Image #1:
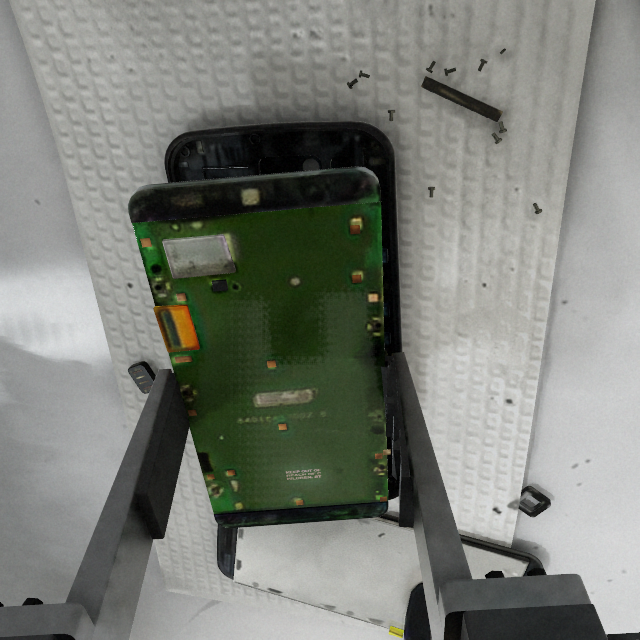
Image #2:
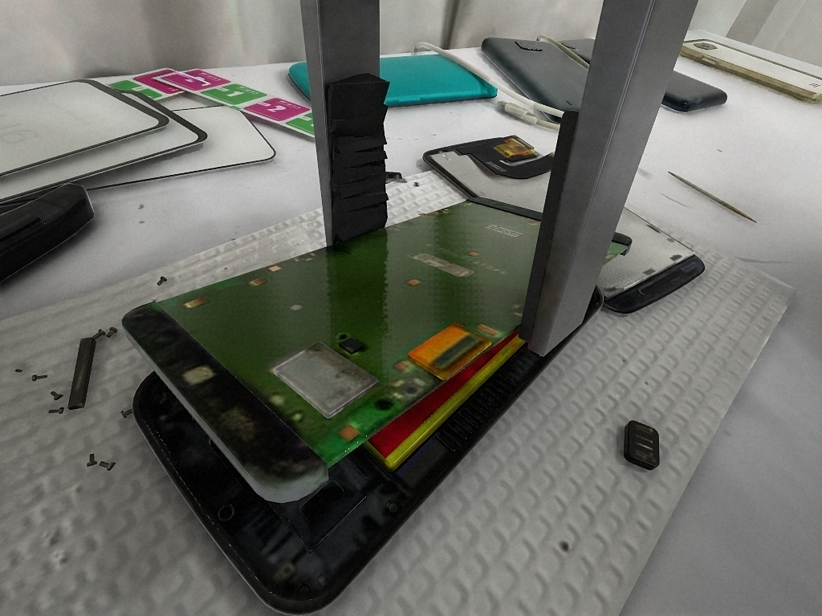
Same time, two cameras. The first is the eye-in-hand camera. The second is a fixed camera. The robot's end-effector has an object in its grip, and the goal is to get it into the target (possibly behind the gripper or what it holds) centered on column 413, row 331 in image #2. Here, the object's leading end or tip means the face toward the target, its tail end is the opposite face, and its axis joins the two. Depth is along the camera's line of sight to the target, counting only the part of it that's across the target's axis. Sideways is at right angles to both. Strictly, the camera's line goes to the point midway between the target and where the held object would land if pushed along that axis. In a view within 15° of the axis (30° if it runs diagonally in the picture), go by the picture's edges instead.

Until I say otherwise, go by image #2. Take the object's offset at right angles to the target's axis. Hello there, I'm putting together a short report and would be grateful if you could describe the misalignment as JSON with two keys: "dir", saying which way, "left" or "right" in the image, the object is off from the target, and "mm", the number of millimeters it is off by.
{"dir": "right", "mm": 1.4}

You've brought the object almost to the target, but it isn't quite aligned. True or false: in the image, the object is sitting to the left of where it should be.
False

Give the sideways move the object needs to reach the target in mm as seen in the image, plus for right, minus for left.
-1.4 mm

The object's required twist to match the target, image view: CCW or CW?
CCW

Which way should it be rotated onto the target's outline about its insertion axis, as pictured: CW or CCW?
CCW

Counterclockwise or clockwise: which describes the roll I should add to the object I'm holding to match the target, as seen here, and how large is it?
Counterclockwise, 2°.

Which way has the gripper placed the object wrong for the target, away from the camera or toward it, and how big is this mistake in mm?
Away from the camera, 2.5 mm.

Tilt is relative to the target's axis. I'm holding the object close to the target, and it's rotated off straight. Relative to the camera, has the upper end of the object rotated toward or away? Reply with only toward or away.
away

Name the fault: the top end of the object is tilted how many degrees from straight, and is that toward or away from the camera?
14 degrees away from the camera

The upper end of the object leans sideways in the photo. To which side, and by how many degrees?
Left, 8°
